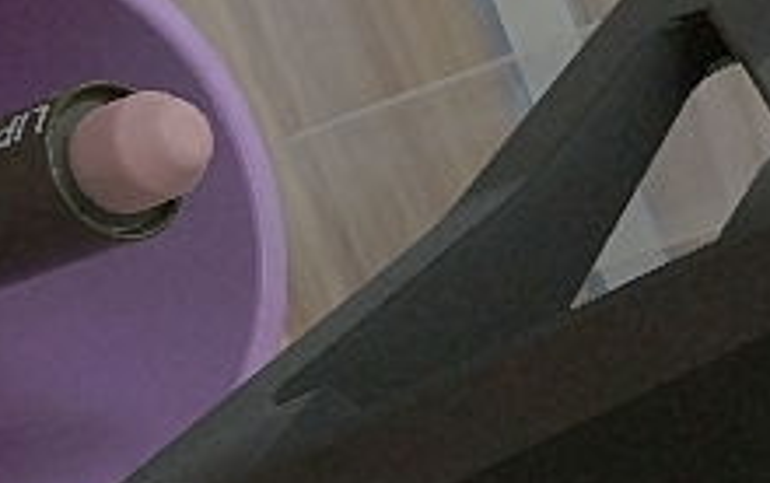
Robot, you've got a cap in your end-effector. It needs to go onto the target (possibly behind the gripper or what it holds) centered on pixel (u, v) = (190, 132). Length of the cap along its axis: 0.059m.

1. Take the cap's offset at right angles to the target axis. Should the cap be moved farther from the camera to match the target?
No
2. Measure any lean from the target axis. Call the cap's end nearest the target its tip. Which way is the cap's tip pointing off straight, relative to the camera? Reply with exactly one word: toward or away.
toward
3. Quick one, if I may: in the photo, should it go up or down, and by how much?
Up, 13.0 mm
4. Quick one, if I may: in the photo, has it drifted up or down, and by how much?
Down, 13.0 mm
